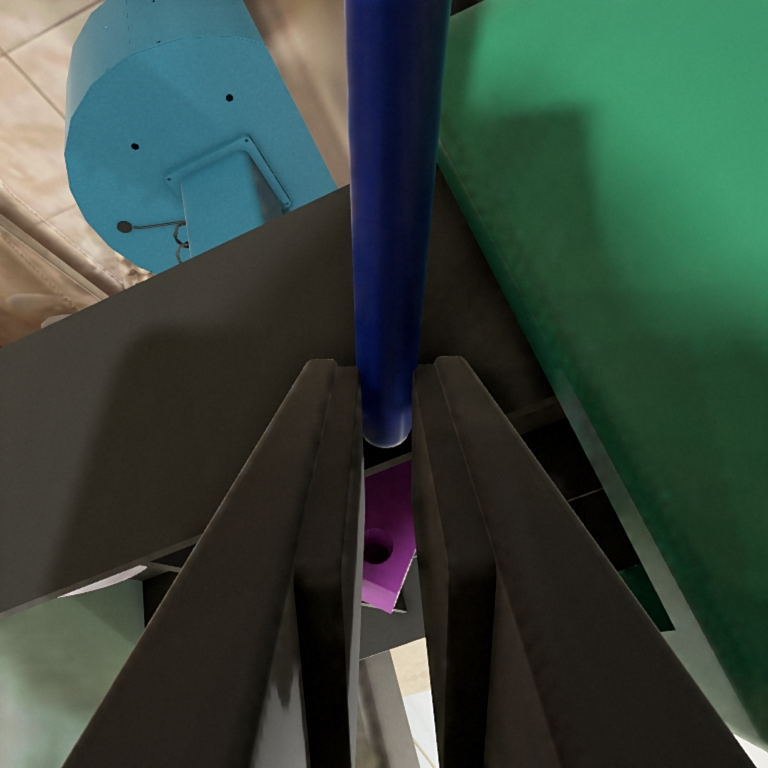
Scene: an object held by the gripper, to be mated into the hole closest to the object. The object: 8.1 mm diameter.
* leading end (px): (384, 432)
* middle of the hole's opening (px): (375, 545)
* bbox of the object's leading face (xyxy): [360, 412, 409, 452]
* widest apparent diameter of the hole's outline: 36 px
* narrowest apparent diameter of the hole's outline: 36 px
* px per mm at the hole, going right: 3.4
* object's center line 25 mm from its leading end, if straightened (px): (393, 335)
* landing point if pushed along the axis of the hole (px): (373, 560)
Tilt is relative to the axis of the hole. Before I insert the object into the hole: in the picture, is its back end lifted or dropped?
Lifted
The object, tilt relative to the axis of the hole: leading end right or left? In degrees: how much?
1 deg right
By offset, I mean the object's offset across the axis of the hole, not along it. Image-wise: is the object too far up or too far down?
Too far down
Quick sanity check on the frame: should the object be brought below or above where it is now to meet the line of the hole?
Above
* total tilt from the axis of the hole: 10 deg
